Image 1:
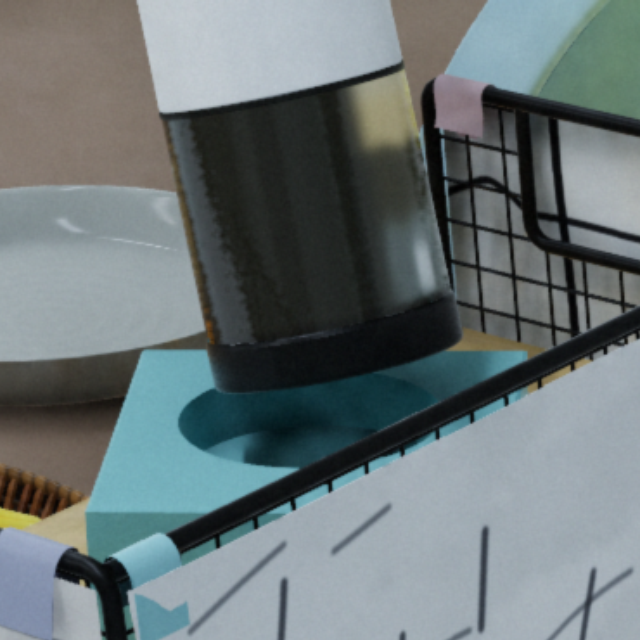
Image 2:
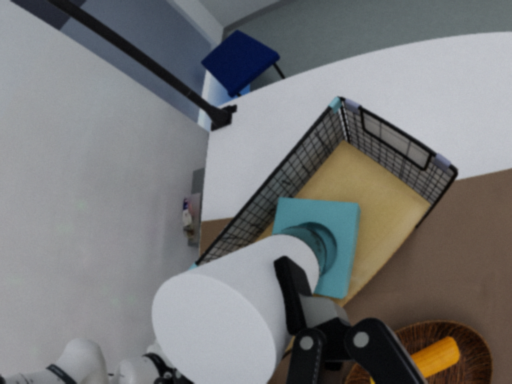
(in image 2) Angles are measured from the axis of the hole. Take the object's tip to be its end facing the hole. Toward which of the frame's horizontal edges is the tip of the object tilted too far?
Toward the top edge
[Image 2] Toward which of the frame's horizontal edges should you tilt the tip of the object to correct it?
Toward the bottom edge
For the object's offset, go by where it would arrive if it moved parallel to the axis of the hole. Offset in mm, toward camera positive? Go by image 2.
-7 mm
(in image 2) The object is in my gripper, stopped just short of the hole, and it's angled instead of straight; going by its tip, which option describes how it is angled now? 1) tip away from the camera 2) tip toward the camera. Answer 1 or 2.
1
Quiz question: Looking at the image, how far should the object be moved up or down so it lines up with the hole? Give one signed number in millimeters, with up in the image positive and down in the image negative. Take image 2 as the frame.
+6 mm
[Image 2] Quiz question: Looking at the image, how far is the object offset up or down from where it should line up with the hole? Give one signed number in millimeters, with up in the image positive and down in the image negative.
-6 mm
